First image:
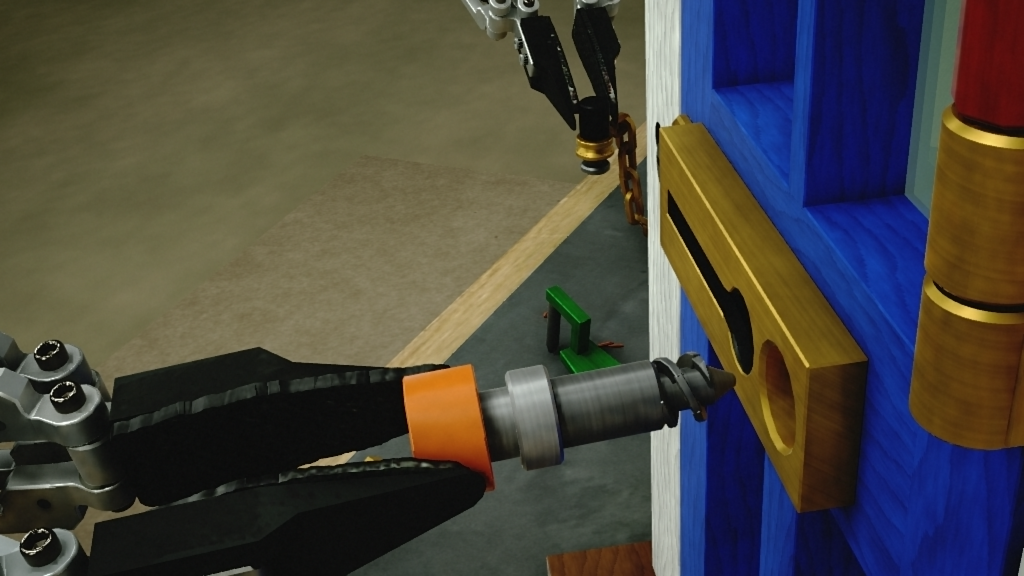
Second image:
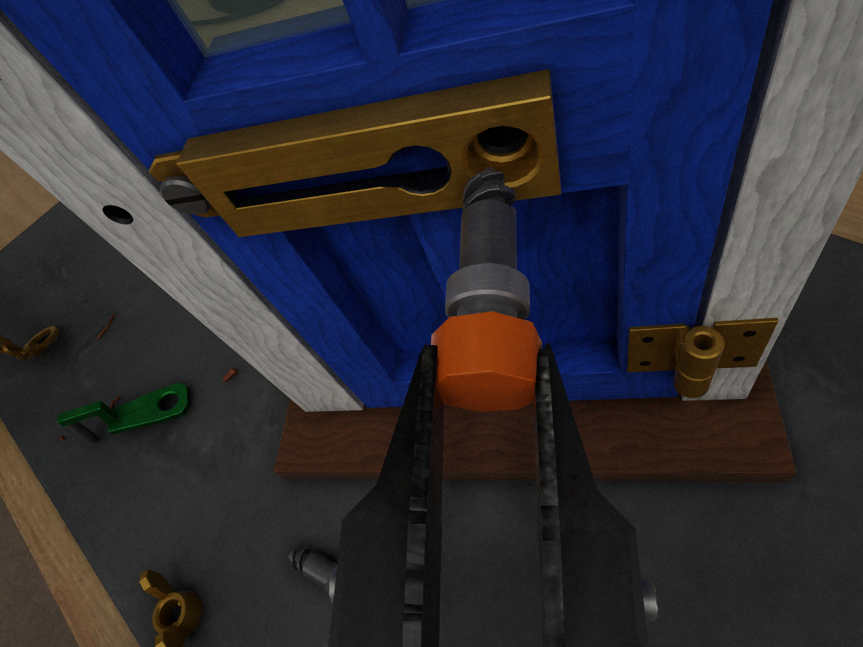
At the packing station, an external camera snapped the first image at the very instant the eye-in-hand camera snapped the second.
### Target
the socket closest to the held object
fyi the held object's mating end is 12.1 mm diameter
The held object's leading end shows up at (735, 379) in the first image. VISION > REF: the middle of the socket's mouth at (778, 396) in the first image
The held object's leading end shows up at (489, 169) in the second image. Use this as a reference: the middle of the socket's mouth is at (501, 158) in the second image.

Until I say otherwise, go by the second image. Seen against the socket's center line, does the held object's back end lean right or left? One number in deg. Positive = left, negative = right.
0
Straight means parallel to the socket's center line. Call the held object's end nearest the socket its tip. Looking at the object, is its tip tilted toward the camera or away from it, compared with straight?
toward
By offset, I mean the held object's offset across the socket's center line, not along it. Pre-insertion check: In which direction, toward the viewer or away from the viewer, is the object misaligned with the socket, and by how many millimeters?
Toward the viewer, 3 mm
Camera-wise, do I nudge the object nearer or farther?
farther
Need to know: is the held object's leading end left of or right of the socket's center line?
Left
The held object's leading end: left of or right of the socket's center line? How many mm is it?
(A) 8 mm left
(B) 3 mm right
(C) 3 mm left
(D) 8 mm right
C
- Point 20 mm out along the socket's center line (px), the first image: (663, 413)
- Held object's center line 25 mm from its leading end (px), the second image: (488, 259)
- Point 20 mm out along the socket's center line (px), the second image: (501, 220)
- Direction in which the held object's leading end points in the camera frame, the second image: [0.06, -0.89, 0.46]
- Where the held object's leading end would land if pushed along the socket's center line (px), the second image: (490, 149)
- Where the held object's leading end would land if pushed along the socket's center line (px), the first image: (774, 373)
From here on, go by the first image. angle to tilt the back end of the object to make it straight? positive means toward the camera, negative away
+2°
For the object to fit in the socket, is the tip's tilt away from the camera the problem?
No
